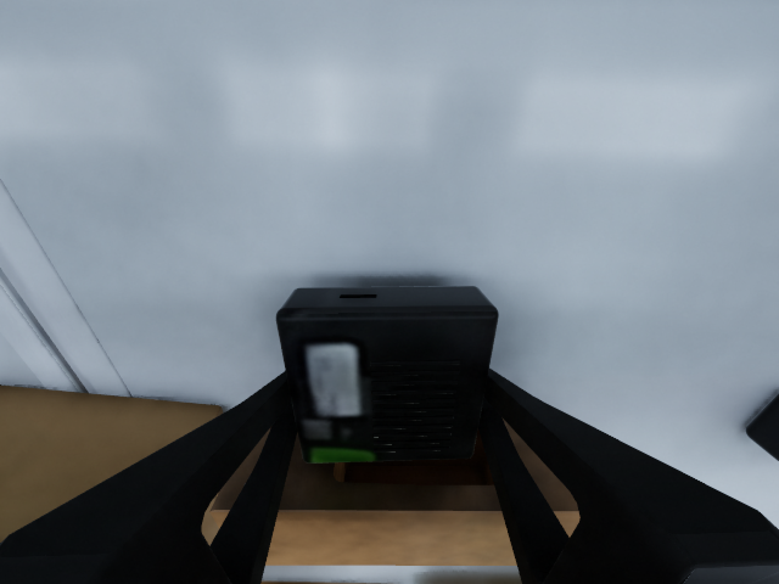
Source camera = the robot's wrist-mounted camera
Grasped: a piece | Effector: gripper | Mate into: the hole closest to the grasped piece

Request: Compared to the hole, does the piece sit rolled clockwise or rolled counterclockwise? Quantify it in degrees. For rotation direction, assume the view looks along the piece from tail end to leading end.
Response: Counterclockwise, 1 degree
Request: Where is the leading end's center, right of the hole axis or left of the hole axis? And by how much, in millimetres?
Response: Left, 15.6 mm
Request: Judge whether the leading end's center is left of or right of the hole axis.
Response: Left
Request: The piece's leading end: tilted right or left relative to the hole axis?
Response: Right
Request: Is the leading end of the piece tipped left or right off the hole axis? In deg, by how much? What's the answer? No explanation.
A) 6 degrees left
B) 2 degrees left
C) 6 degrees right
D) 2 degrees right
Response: D
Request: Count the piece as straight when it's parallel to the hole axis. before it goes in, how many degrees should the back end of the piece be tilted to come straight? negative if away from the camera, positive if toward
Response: +5°
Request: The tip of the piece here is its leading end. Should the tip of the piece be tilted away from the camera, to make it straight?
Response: Yes
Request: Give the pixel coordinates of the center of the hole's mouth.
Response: (422, 449)
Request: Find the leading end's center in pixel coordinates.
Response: (388, 440)
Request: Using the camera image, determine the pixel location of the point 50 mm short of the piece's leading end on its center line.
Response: (387, 346)
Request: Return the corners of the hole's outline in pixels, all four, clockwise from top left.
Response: (341, 420), (496, 422), (521, 485), (331, 484)
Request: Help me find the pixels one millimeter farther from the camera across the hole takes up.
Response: 2.2
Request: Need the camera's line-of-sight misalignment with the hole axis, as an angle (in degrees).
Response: 32 degrees
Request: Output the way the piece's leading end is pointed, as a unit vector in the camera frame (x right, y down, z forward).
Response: [0.00, 0.92, 0.40]
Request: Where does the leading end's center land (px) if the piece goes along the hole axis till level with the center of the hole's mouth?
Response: (387, 446)
